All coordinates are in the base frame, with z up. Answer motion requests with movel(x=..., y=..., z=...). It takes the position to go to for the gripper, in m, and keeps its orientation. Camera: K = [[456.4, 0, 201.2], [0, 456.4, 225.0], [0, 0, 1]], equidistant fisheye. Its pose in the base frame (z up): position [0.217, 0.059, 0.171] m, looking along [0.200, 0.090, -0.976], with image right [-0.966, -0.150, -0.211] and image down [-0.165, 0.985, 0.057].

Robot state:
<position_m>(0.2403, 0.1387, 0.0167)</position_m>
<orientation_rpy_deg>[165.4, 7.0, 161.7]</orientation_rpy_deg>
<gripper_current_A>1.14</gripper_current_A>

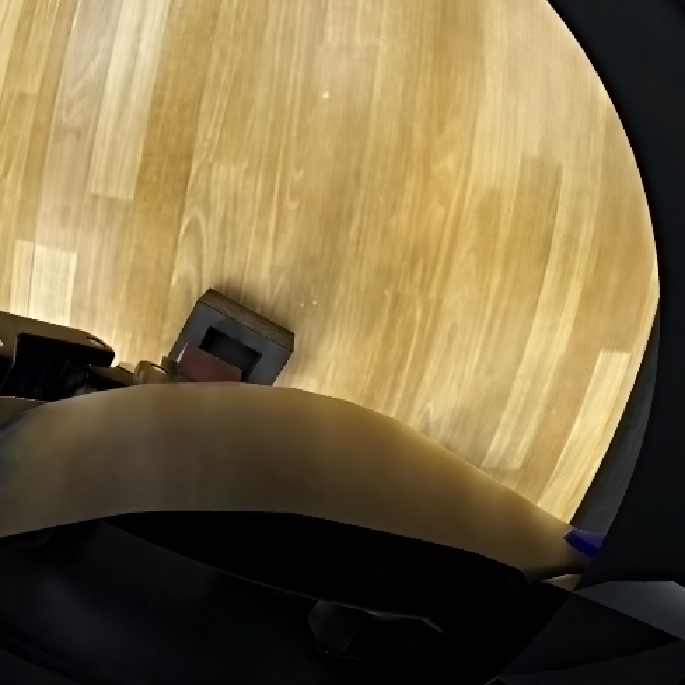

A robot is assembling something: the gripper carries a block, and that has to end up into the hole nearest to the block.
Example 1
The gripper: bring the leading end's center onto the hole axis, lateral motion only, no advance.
movel(x=0.2338, y=0.1353, z=0.0167)
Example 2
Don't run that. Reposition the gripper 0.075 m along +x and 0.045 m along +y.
movel(x=0.3153, y=0.1837, z=0.0167)
